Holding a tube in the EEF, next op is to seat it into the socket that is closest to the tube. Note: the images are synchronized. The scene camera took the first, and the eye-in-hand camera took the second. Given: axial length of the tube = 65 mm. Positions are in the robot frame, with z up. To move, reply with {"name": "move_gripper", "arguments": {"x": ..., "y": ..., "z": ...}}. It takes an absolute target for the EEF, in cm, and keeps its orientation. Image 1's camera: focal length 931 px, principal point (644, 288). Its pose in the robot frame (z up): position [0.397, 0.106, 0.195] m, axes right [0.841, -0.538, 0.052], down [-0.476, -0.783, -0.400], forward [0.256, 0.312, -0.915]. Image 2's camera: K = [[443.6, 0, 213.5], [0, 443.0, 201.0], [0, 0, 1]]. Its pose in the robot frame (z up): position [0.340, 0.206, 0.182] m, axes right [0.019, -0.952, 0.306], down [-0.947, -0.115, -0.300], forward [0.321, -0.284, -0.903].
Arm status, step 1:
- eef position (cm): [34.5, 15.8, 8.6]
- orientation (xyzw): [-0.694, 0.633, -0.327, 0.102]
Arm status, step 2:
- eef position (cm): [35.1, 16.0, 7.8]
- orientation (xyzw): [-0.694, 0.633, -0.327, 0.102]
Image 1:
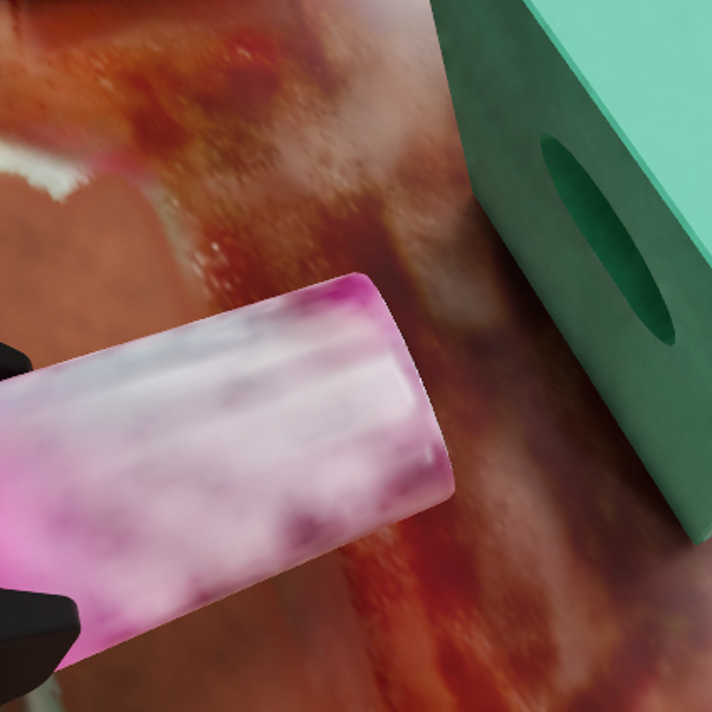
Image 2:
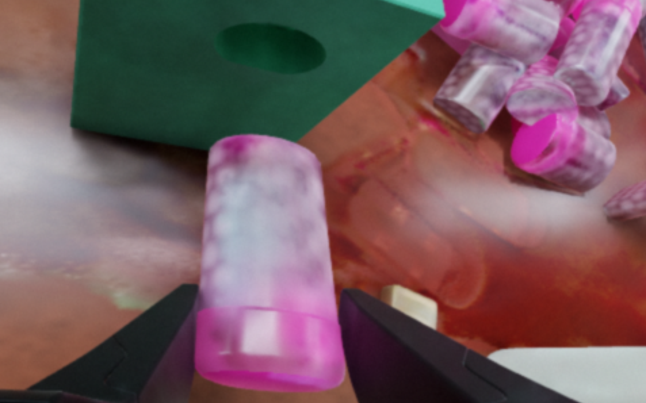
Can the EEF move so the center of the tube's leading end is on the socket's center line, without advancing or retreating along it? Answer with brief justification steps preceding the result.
Now at [35.1, 16.0, 7.8]
Move by [0.0, 0.1, 0.8]
x: 35.1 + 0.0 = 35.1
y: 16.0 + 0.1 = 16.1
z: 7.8 + 0.8 = 8.6
Final answer: {"name": "move_gripper", "arguments": {"x": 35.1, "y": 16.1, "z": 8.6}}
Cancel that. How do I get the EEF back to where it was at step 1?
{"name": "move_gripper", "arguments": {"x": 34.5, "y": 15.8, "z": 8.6}}
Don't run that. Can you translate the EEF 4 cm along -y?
{"name": "move_gripper", "arguments": {"x": 35.1, "y": 12.0, "z": 7.8}}
